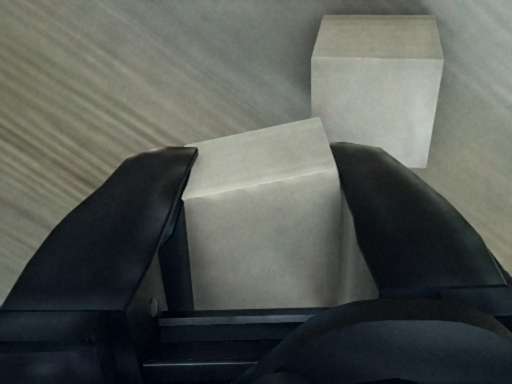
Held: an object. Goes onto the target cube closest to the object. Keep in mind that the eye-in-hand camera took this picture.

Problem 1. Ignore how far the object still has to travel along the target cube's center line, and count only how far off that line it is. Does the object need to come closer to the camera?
Yes.

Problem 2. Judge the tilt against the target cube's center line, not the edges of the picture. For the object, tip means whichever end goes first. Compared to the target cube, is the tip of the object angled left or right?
Left.

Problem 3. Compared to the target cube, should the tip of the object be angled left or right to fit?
Right.

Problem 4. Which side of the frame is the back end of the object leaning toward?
Right

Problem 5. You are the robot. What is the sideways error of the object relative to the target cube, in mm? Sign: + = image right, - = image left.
-20.2 mm

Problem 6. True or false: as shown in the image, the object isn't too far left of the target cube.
False

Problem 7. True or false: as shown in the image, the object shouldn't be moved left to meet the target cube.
True

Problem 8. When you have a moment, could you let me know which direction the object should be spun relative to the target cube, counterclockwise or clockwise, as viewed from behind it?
Clockwise

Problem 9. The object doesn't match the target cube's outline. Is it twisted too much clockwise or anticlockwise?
anticlockwise

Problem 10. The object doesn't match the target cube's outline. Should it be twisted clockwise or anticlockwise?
clockwise

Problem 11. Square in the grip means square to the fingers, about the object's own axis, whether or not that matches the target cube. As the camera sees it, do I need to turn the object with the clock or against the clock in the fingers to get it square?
with

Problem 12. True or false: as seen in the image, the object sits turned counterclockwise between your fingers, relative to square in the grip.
True

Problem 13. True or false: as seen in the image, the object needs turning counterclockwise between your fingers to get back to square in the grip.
False

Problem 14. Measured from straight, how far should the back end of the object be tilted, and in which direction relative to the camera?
15°, away from the camera
